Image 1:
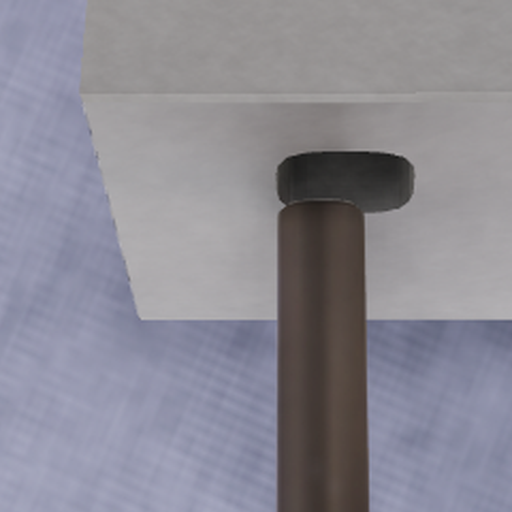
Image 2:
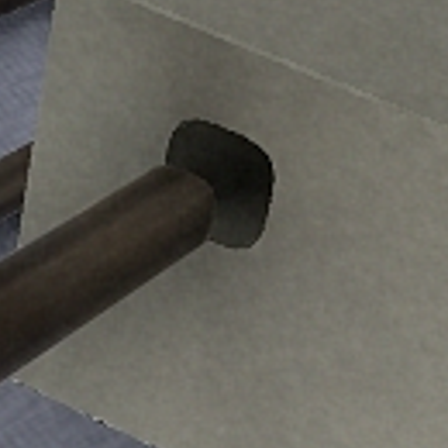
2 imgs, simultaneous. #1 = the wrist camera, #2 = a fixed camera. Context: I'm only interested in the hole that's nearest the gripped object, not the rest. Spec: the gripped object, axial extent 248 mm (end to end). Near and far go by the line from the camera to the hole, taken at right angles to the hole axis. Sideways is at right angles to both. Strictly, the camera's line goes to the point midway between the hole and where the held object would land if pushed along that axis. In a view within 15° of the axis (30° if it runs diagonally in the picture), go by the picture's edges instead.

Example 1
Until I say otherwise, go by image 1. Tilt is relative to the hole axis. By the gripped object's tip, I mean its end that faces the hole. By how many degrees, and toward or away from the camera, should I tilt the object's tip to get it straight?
4 degrees, away from the camera.
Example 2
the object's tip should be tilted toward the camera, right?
no
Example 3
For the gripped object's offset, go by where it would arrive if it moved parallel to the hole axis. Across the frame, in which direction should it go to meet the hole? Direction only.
right
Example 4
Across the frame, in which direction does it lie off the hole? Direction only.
left
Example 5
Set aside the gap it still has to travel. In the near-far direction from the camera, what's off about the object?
It's too far from the camera.
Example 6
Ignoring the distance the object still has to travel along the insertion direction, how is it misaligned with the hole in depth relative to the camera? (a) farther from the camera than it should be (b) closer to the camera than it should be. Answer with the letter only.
a
